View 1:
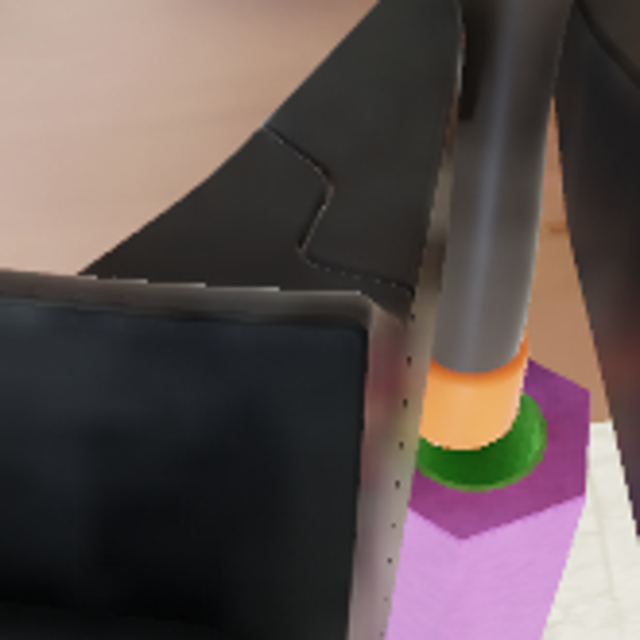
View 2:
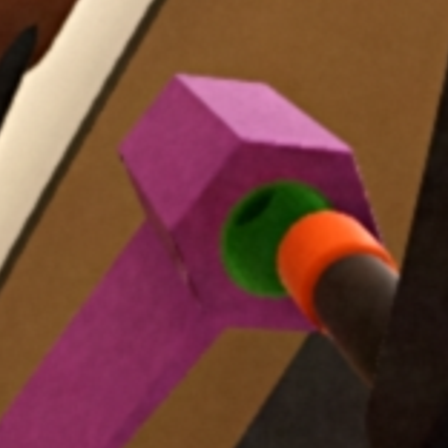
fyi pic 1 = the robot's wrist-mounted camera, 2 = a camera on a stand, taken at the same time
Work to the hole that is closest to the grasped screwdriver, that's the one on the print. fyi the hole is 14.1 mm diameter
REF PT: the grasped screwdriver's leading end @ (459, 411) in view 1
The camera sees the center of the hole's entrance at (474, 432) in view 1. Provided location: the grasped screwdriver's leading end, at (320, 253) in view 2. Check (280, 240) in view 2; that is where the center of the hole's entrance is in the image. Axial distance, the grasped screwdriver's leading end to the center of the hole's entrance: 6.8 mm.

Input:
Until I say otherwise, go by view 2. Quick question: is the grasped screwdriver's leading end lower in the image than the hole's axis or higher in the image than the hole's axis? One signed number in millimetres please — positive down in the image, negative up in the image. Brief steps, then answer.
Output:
Leading end at (320, 253), hole at (280, 240)
Gap along the axis ≈ 6.8 mm
Pushed straight in, it lands at (303, 235)
Its miss has a component of 3.3 px up in the image
Scale that way ≈ 7.49 px/mm
Offset = 3.3 / 7.49 = 0.4 mm
So: -0.4
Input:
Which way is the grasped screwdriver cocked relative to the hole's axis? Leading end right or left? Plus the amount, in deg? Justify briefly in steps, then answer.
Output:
Leading end at (320, 253)
20 mm back along its center line: (376, 321)
If it were straight, that would be at (380, 318)
The difference has a component of 3.5 px left
At about 8.87 px/mm, that's 3.5 / 8.87 = 0.4 mm
Its tail end leans asin(0.4 / 20) = 1° that way, so its leading end points right
So: Right, 1°
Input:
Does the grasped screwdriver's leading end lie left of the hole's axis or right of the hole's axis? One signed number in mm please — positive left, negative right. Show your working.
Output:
Leading end at (320, 253), hole at (280, 240)
Gap along the axis ≈ 6.8 mm
Pushed straight in, it lands at (303, 235)
Its miss has a component of 22.3 px right
Scale that way ≈ 7.67 px/mm
Offset = 22.3 / 7.67 = 2.9 mm
So: -2.9
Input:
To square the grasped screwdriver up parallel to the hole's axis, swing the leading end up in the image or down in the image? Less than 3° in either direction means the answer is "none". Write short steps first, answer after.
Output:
Leading end at (320, 253)
20 mm back along its center line: (376, 321)
If it were straight, that would be at (380, 318)
The difference has a component of 3.2 px down in the image
At about 8.66 px/mm, that's 3.2 / 8.66 = 0.4 mm
Its tail end leans asin(0.4 / 20) = 1° that way, so its leading end points up in the image
So: none
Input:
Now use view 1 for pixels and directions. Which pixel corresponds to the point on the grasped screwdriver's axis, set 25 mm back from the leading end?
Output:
(482, 248)
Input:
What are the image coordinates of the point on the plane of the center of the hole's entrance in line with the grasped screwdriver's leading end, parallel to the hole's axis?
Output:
(454, 446)
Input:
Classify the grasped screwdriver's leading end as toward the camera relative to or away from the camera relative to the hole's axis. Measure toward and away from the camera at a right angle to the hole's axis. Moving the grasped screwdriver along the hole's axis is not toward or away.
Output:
Toward
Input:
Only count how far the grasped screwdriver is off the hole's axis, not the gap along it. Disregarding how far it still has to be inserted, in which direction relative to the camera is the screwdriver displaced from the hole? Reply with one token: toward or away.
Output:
toward
